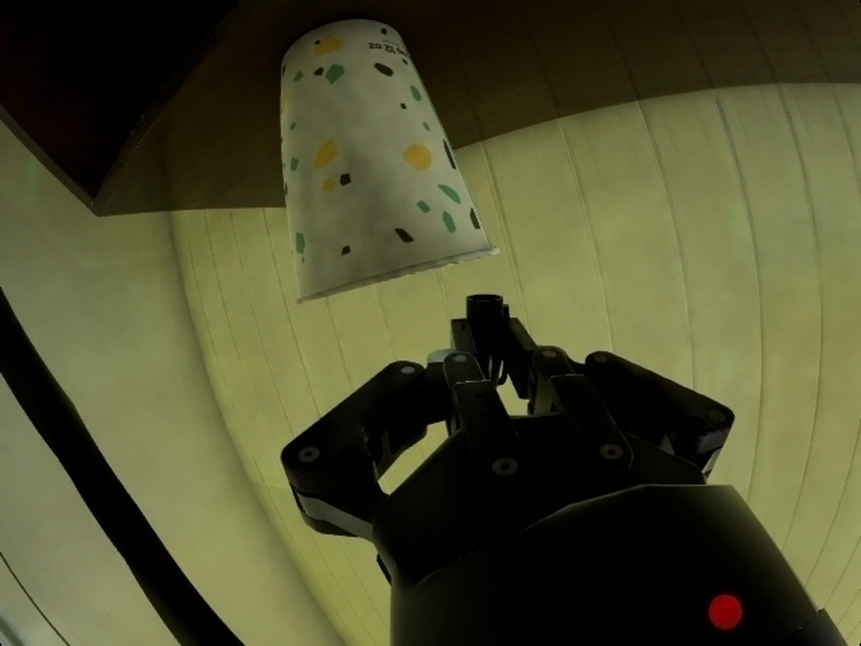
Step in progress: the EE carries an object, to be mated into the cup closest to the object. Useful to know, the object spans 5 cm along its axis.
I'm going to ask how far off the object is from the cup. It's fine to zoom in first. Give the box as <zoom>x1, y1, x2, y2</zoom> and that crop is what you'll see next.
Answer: <zoom>190, 100, 700, 610</zoom>
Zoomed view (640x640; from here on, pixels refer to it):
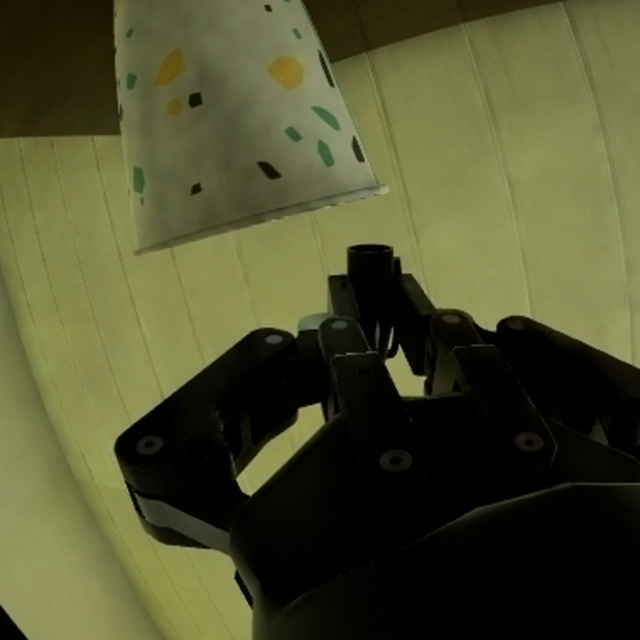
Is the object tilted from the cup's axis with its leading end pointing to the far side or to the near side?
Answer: Near side
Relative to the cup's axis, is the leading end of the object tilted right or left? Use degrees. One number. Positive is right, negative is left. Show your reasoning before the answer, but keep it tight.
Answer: Leading end at [370, 248]
30 mm back along its center line: [370, 326]
If it were straight, that would be at [387, 326]
The difference has a component of 15.9 px left
At about 2.65 px/mm, that's 15.9 / 2.65 = 6.0 mm
Its tail end leans asin(6.0 / 30) = 12° that way, so its leading end points right
=> 12
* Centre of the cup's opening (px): [258, 223]
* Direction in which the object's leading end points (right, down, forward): [-0.04, -0.97, -0.25]
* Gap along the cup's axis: 18.0 mm
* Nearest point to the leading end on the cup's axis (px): [271, 274]
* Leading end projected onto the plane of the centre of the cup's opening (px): [358, 199]
